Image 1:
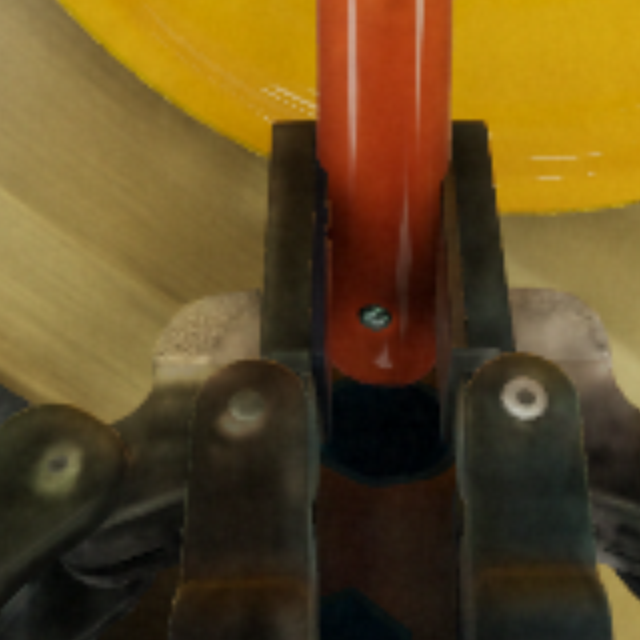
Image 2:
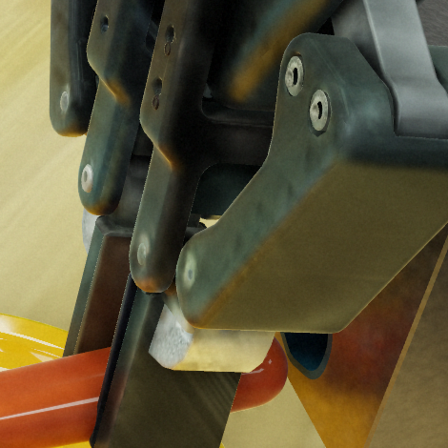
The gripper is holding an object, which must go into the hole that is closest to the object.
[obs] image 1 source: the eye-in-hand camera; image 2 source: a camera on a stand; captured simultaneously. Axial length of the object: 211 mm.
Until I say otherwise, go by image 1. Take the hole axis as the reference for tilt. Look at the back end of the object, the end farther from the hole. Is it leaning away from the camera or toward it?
Away
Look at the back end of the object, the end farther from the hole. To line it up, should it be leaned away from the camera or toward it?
Toward it
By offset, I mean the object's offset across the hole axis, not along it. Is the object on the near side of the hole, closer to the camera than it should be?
No
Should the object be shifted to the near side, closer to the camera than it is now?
Yes
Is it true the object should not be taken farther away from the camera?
Yes
